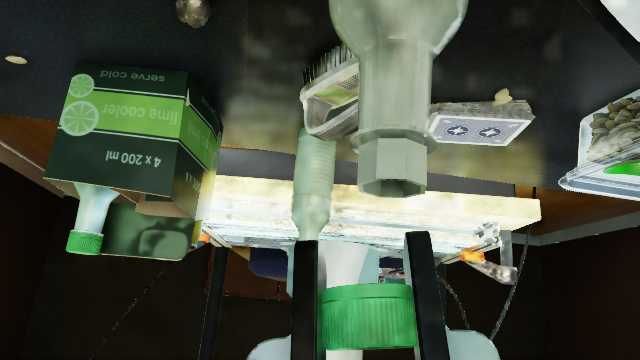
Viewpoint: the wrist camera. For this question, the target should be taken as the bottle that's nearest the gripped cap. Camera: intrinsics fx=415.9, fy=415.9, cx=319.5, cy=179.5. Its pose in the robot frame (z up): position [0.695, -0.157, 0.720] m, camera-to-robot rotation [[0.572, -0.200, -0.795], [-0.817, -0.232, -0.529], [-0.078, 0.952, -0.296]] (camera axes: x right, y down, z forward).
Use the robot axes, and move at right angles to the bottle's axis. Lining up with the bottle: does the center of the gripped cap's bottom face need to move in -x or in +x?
+x
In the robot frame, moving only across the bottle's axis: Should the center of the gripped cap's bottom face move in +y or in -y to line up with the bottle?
-y
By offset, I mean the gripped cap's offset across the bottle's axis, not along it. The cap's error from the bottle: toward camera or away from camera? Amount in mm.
Away from camera, 4.0 mm.
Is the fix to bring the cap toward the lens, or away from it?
Toward the lens, 4.0 mm.
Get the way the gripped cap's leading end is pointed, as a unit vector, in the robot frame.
[-0.13, 0.05, -0.99]
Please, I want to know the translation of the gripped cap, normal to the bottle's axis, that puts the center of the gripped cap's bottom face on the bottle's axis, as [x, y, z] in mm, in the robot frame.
[7.2, -2.0, 0.0]
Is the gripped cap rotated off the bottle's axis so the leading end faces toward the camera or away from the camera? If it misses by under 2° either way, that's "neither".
Away
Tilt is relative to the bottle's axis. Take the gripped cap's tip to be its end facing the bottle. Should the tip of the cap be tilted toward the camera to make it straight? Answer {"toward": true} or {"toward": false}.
{"toward": true}
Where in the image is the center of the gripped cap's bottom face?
(365, 289)
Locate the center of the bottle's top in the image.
(391, 189)
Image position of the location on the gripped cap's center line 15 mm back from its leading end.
(370, 345)
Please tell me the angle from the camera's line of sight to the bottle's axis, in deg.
73°
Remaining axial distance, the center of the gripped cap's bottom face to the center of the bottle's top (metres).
0.0292 m
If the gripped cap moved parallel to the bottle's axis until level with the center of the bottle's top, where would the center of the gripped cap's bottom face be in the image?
(370, 191)
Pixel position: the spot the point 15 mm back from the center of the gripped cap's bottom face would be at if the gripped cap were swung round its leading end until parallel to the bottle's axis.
(363, 345)
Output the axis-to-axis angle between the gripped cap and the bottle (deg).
8°
